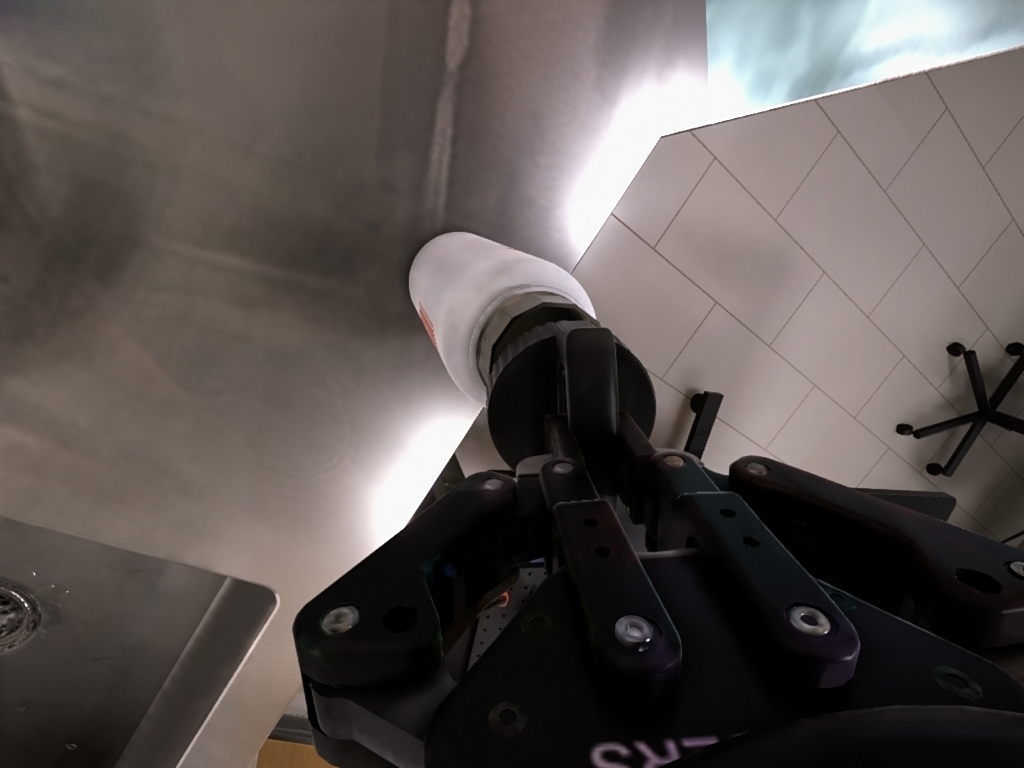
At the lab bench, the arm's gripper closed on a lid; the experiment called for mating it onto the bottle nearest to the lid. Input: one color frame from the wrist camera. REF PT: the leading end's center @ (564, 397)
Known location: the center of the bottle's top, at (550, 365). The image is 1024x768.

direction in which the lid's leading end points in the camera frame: [-0.05, -0.32, 0.95]
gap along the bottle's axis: 25.7 mm
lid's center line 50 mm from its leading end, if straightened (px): (619, 451)
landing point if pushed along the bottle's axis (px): (544, 377)

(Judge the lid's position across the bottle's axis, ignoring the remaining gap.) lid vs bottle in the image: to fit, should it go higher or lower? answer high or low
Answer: high

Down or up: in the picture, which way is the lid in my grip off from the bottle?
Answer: down

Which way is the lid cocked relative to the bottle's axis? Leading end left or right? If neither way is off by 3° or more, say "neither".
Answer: right

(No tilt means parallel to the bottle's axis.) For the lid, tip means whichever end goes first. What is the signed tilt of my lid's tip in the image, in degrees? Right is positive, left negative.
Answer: 14°

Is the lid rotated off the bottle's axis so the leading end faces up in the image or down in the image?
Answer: down

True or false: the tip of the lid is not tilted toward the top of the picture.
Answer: True
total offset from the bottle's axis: 6.7 mm
